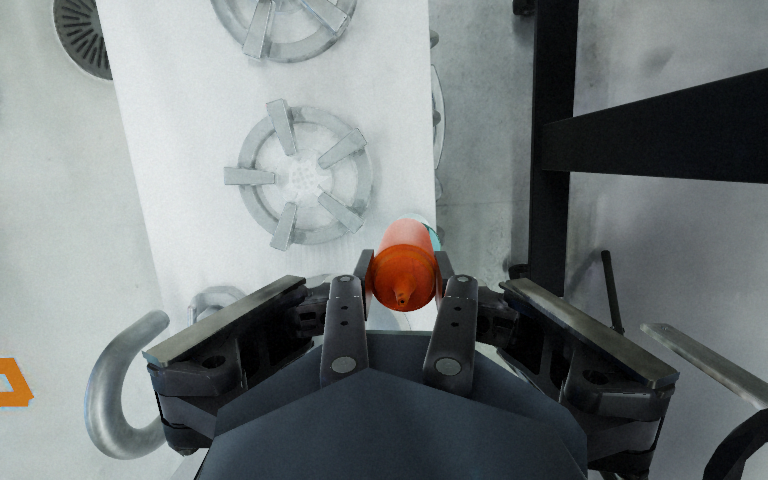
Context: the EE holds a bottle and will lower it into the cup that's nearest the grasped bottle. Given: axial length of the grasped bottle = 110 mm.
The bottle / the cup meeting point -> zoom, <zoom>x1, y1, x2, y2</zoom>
<zoom>310, 160, 480, 330</zoom>
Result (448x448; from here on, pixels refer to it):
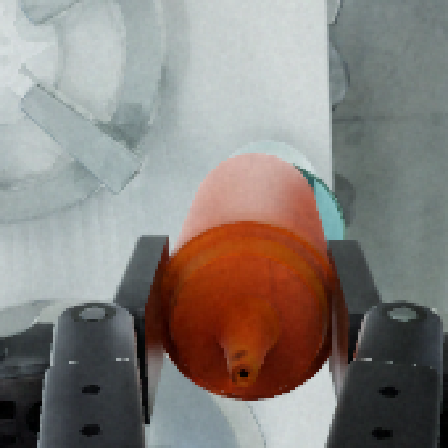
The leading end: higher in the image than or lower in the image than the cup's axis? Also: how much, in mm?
13.8 mm higher
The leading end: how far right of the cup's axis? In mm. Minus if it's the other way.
-4.7
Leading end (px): (254, 213)
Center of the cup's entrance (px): (269, 237)
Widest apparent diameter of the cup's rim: 147 px
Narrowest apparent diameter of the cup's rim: 140 px
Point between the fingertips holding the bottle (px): (248, 286)
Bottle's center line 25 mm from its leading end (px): (253, 235)
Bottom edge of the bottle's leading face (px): (253, 272)
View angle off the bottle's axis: 13°
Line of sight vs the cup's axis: 15°
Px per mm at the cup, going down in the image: 3.1
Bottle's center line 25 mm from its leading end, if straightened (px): (255, 236)
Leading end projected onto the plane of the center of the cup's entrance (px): (254, 192)
